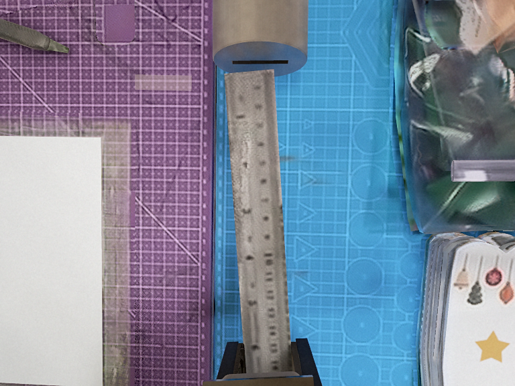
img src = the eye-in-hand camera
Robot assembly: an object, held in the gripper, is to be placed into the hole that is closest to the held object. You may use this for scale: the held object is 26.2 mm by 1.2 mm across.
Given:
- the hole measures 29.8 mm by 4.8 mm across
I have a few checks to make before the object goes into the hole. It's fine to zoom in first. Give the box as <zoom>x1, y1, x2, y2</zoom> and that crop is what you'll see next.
<zoom>140, 30, 350, 240</zoom>
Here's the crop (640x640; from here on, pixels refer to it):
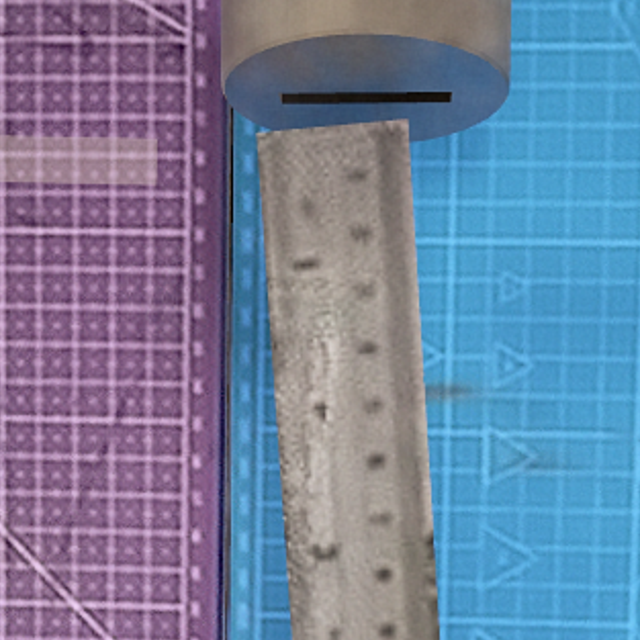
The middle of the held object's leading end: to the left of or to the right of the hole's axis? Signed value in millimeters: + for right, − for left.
-5.8
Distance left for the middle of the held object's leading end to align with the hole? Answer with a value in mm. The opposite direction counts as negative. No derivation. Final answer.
-5.8
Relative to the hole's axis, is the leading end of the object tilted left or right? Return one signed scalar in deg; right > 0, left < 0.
-4.3
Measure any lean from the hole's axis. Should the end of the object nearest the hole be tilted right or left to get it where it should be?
right
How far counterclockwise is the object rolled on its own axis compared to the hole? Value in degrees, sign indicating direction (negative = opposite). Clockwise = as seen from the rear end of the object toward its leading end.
+1.3
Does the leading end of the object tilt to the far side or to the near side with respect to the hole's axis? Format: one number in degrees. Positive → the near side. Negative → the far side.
+0.1
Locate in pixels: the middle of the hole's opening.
[365, 98]
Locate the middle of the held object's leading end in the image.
[331, 127]
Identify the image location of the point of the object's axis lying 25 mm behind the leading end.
[341, 273]
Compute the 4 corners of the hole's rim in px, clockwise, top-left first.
[278, 93], [452, 91], [450, 102], [281, 103]
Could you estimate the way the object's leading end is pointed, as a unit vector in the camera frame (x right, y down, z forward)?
[-0.07, -1.00, -0.05]
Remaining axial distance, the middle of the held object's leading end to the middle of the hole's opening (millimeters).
5.6 mm
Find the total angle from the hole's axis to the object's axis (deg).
4.3 degrees
